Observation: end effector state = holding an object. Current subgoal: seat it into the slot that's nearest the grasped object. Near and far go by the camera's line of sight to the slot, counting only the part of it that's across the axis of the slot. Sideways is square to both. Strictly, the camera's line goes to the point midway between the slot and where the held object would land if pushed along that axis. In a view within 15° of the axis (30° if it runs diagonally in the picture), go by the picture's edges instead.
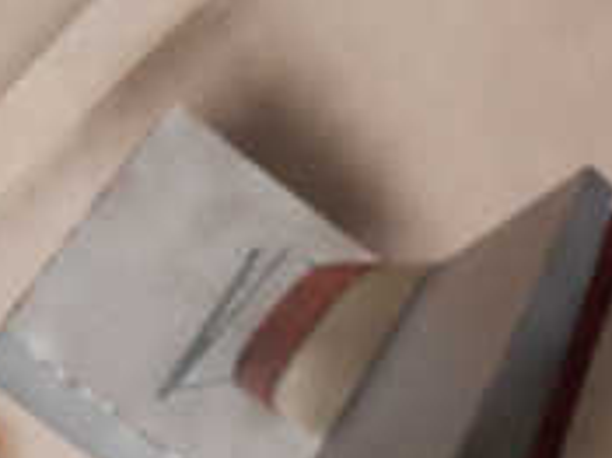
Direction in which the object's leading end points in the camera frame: [-0.25, 0.20, 0.95]
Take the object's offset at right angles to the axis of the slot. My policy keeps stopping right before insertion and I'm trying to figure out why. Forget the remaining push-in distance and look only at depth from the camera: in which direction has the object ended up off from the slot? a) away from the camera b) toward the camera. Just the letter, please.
a
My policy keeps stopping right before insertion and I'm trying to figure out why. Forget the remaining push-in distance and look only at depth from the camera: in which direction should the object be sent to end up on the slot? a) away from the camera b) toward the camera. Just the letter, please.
b
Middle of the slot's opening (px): [211, 321]
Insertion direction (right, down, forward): [-0.42, 0.43, 0.80]
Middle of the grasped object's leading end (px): [232, 314]
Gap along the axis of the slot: 8 mm
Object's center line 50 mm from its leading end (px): [286, 330]
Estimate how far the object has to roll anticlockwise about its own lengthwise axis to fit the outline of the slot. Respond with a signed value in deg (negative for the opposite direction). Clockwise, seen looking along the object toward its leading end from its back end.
3
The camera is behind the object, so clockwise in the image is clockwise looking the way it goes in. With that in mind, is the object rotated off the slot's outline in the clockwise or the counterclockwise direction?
It's rotated off in the clockwise direction.
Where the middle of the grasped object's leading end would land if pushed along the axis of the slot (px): [219, 321]
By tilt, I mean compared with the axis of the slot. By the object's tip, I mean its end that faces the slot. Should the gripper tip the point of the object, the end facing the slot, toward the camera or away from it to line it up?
Toward the camera
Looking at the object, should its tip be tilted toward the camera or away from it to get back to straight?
toward
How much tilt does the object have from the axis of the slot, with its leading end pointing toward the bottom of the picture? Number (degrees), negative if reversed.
-8
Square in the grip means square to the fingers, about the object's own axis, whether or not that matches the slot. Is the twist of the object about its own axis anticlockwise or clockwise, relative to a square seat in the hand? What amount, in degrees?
Clockwise, 1 degree
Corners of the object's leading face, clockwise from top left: [289, 239], [294, 243], [173, 389], [169, 385]
